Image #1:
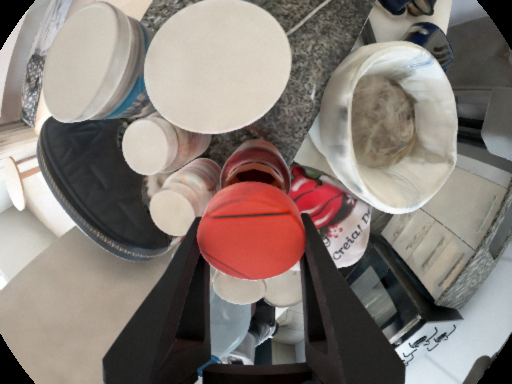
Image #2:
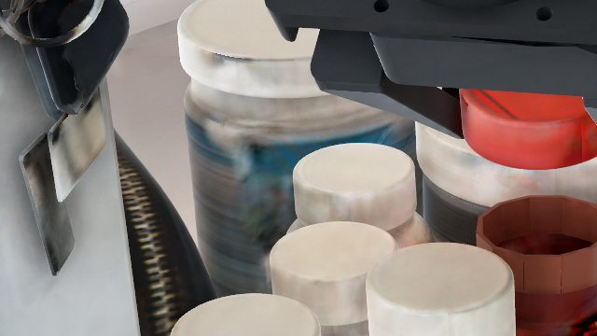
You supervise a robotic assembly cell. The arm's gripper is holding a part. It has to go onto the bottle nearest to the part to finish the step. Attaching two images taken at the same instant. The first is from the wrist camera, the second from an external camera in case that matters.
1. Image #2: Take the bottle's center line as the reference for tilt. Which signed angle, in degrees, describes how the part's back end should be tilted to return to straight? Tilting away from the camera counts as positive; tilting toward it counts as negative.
+8°

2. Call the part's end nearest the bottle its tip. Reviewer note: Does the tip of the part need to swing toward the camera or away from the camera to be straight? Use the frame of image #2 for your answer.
The tip needs to swing 8° toward the camera.

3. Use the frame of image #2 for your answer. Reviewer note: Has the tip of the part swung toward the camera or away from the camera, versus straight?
The tip has swung 8° away from the camera.

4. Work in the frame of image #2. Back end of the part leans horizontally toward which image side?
Left

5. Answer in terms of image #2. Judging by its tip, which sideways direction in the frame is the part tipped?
Right

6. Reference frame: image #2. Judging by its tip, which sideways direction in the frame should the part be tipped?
Left
